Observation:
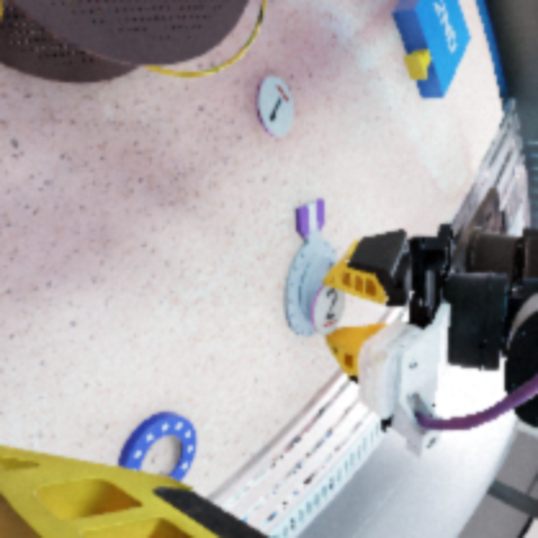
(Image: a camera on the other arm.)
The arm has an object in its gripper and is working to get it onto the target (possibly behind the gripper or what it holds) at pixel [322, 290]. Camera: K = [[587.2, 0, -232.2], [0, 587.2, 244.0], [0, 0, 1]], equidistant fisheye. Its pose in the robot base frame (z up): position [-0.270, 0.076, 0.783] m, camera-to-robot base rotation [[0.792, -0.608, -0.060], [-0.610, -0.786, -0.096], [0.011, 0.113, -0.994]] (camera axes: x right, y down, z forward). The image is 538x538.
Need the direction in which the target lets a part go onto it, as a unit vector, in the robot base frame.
[0.00, 0.00, -1.00]
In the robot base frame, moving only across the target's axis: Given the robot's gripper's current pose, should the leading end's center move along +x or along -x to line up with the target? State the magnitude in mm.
Can't tell exactly from this view: somewhere between 1.0 mm -x and 9.0 mm +x. A closer look or another angle would help.
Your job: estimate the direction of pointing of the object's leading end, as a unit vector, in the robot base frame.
[0.09, -0.01, -1.00]
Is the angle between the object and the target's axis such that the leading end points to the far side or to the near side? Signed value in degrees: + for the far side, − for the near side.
4
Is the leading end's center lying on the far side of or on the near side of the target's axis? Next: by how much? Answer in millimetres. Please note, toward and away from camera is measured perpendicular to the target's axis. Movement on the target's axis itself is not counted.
Can't tell exactly from this view: probably between 4.0 mm to the near side and 12.0 mm to the far side. A closer look or another angle would help.
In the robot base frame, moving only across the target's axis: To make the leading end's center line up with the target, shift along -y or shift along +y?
+y
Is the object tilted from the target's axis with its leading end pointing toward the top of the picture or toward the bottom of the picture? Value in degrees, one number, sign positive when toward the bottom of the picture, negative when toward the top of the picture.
-3
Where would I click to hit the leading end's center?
x=327, y=306
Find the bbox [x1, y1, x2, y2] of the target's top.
[305, 256, 339, 322]
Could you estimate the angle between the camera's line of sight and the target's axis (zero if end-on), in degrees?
56 degrees
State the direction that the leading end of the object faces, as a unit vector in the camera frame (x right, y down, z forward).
[0.07, -0.16, 0.98]
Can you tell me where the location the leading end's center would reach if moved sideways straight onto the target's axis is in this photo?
x=328, y=291
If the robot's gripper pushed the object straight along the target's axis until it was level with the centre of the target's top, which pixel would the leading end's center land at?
x=322, y=304
